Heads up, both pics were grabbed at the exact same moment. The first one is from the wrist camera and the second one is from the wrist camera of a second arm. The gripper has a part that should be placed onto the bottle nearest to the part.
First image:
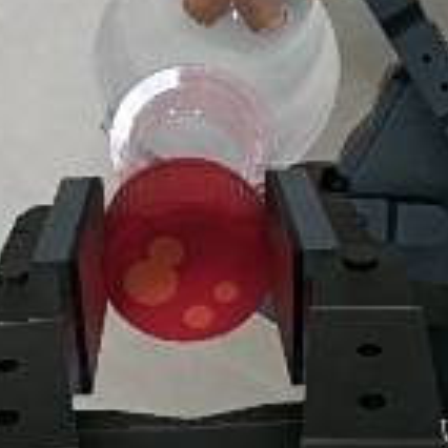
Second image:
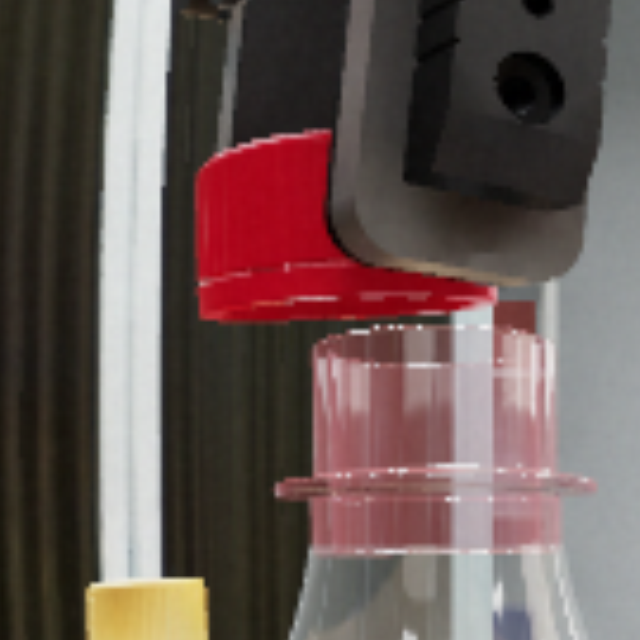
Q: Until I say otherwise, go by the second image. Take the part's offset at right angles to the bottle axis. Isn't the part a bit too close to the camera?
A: Yes
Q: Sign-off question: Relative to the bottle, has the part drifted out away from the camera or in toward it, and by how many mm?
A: In toward the camera, 4 mm
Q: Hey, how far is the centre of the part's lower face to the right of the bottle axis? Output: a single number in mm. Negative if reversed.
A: -9
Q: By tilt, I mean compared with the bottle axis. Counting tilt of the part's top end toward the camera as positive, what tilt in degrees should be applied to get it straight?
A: -7.9°
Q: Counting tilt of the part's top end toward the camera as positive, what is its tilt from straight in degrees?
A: 7.9°
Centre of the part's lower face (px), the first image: (185, 230)
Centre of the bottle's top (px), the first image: (185, 175)
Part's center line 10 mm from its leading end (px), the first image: (187, 259)
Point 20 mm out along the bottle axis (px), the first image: (175, 221)
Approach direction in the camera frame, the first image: [0.06, -0.32, 0.94]
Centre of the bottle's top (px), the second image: (433, 345)
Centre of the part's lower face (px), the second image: (348, 308)
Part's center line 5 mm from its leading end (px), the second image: (346, 260)
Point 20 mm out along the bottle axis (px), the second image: (434, 166)
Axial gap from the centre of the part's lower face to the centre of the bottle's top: 3 mm
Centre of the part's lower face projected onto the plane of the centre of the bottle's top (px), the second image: (348, 339)
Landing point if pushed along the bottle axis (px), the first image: (186, 222)
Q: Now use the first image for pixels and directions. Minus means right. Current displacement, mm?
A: -2 mm
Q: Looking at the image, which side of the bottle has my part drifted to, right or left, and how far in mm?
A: Right, 2 mm
